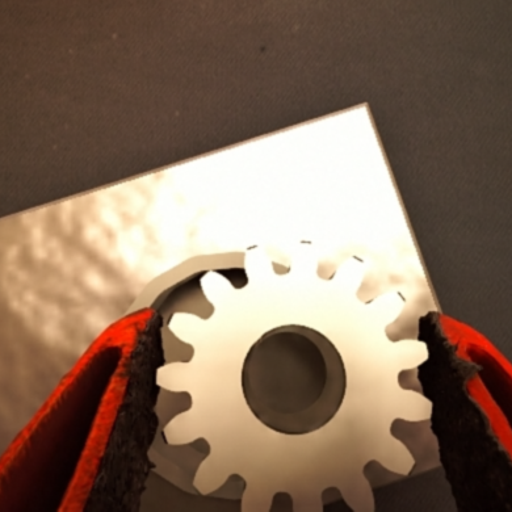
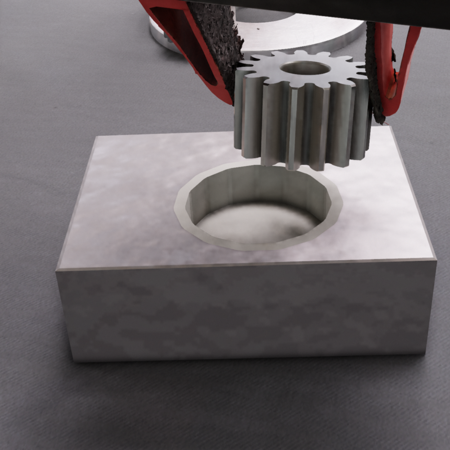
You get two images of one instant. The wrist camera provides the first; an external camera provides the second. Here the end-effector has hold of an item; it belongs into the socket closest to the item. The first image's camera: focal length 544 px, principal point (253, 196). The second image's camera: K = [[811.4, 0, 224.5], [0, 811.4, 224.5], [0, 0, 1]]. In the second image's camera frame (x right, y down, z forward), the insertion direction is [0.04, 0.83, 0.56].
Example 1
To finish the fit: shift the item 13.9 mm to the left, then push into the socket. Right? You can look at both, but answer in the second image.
No. Tilt the item's tail end 3° to the left and 8° nearer to the camera, pivoting on its leading end. Then make that move, and push it straight in.
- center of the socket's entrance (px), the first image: (227, 371)
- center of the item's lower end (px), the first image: (287, 371)
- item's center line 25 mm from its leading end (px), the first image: (293, 378)
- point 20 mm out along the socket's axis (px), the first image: (219, 390)
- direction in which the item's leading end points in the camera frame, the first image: [0.02, 0.27, 0.96]
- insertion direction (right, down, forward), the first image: [0.03, 0.13, 0.99]
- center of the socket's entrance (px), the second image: (258, 201)
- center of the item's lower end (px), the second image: (300, 146)
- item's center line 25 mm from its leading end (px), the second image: (304, 68)
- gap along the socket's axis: 20.5 mm
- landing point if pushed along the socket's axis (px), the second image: (300, 200)
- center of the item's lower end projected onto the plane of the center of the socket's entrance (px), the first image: (284, 355)
